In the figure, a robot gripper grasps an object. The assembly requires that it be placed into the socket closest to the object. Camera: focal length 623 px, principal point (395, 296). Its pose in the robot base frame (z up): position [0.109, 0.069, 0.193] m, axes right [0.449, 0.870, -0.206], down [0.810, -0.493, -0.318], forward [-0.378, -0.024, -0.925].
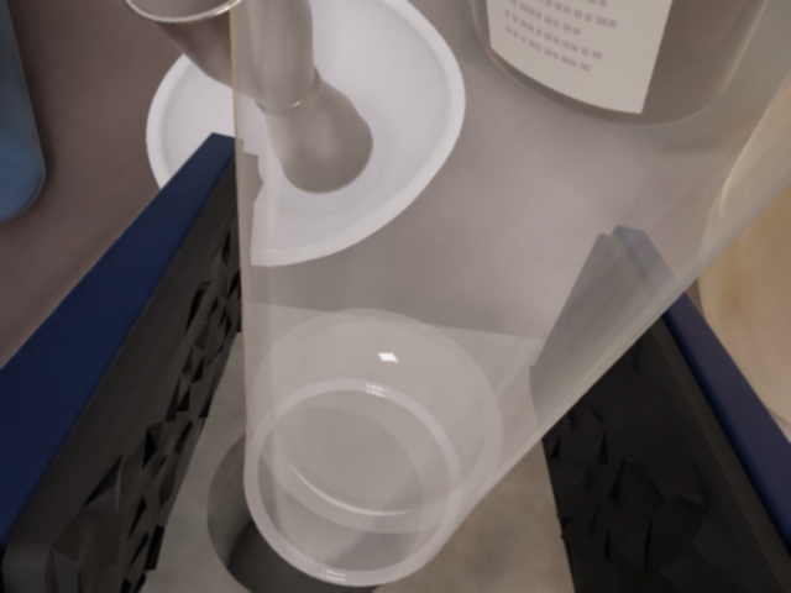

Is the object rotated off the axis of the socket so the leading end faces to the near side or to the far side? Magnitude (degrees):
2.2 degrees to the far side
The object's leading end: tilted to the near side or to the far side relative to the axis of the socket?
Far side
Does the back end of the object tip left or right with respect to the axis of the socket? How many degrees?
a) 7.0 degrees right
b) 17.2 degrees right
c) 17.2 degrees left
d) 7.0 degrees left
a
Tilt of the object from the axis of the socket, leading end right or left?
Left
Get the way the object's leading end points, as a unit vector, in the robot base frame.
[0.17, -0.53, -0.83]
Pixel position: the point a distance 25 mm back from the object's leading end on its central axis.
(389, 384)
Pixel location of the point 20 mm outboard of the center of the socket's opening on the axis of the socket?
(318, 437)
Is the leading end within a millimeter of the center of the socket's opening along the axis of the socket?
No
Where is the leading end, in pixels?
(355, 474)
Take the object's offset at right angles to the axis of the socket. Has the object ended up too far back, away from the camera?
No
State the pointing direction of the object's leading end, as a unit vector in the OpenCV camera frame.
[-0.22, 0.66, 0.72]
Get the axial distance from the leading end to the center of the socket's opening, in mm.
19.5
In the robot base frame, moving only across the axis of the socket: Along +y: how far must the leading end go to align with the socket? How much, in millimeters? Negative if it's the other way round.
-3.2
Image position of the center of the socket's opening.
(317, 495)
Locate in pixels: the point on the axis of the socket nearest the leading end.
(318, 438)
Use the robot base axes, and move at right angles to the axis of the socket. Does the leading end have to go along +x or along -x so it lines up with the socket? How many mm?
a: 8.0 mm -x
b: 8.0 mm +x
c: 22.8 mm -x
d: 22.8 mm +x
a
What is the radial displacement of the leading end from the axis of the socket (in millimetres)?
8.6
